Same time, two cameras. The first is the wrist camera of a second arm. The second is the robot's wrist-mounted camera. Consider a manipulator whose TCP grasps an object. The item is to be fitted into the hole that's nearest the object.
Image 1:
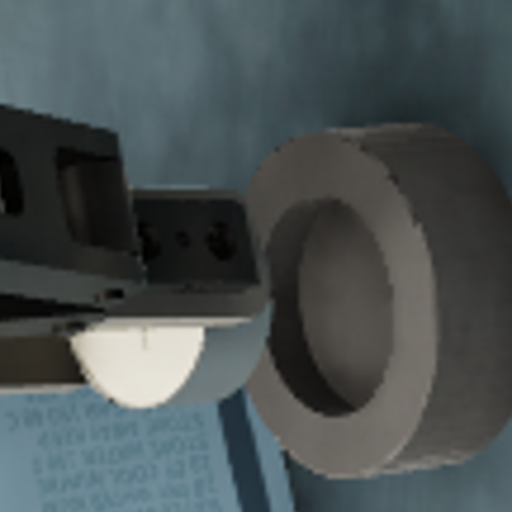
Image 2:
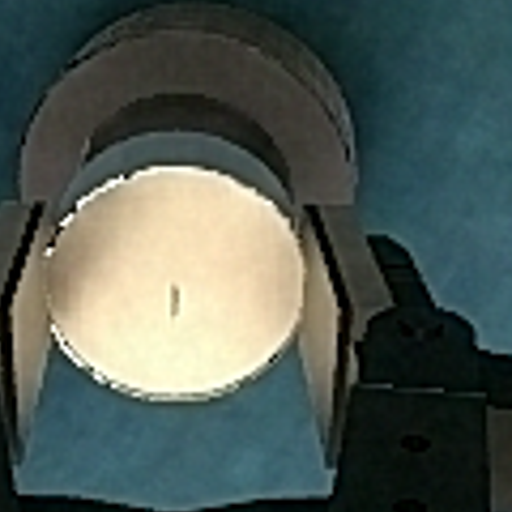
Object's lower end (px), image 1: [198, 294]
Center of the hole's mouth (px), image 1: [324, 306]
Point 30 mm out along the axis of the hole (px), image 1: [184, 322]
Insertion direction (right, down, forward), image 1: [0.88, -0.11, 0.46]
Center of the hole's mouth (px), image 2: [182, 198]
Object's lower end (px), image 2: [175, 245]
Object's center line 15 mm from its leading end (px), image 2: [175, 291]
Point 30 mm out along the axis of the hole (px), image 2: [156, 275]
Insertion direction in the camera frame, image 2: [0.15, -0.30, 0.94]
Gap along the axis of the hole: 27.7 mm
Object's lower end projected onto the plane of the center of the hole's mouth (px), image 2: [197, 177]
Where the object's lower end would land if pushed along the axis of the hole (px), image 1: [327, 279]
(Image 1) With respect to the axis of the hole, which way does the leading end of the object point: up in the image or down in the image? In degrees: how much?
Down, 2°
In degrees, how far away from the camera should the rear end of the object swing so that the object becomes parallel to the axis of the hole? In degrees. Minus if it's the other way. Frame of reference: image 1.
+8
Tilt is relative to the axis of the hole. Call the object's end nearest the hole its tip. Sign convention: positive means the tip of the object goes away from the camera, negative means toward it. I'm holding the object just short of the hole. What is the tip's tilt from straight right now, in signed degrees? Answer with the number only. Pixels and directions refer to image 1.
8
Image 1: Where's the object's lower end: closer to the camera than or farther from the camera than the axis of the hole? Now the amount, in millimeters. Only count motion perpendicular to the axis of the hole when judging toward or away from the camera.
Closer, 1.7 mm
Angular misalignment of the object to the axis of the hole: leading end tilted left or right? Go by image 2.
Left
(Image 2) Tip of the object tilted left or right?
Left
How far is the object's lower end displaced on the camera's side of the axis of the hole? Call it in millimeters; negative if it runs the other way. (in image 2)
+4.8
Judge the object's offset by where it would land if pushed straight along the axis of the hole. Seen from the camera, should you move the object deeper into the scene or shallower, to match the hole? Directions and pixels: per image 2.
Deeper
